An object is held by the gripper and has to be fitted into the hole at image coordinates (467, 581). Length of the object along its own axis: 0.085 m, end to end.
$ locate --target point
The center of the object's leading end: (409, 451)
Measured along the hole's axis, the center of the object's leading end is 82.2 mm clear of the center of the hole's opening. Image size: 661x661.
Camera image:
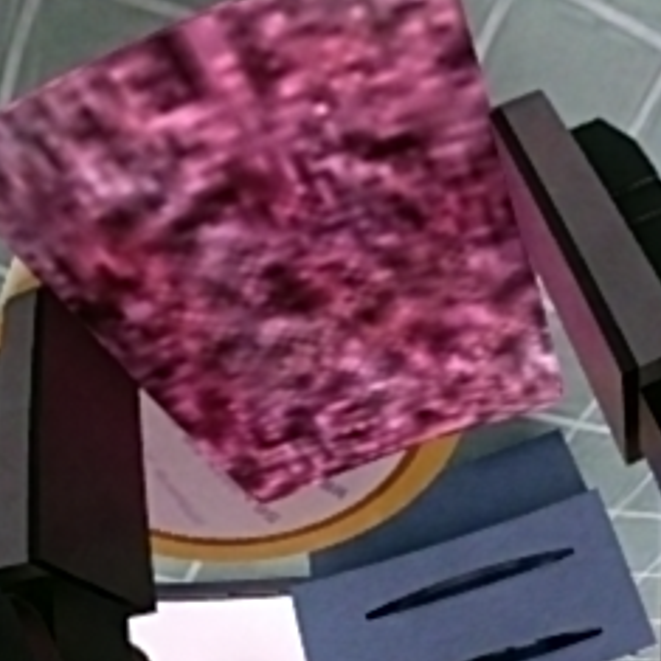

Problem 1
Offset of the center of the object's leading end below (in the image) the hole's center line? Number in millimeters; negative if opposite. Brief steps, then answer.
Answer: Leading end at (409, 451), hole at (467, 581)
Gap along the axis ≈ 82.2 mm
Pushed straight in, it lands at (469, 541)
Its miss has a component of 39.9 px toward the top of the picture
Scale that way ≈ 3.65 px/mm
Offset = 39.9 / 3.65 = 10.9 mm
Answer: -10.9
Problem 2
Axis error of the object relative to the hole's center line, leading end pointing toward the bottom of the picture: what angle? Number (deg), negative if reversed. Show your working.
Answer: Leading end at (409, 451)
50 mm back along its center line: (298, 271)
If it were straight, that would be at (325, 320)
The difference has a component of 55.2 px toward the top of the picture
At about 7.39 px/mm, that's 55.2 / 7.39 = 7.5 mm
Its back end leans asin(7.5 / 50) = 9° that way, so its leading end points toward the bottom of the picture
Answer: +9
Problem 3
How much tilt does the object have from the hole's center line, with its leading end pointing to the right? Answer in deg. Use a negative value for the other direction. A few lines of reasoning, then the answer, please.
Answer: Leading end at (409, 451)
50 mm back along its center line: (298, 271)
If it were straight, that would be at (325, 320)
The difference has a component of 31.1 px to the left
At about 8.19 px/mm, that's 31.1 / 8.19 = 3.8 mm
Its back end leans asin(3.8 / 50) = 4° that way, so its leading end points to the right
Answer: +4
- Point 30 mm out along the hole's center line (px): (451, 563)
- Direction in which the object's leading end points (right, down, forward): [0.32, 0.70, 0.64]
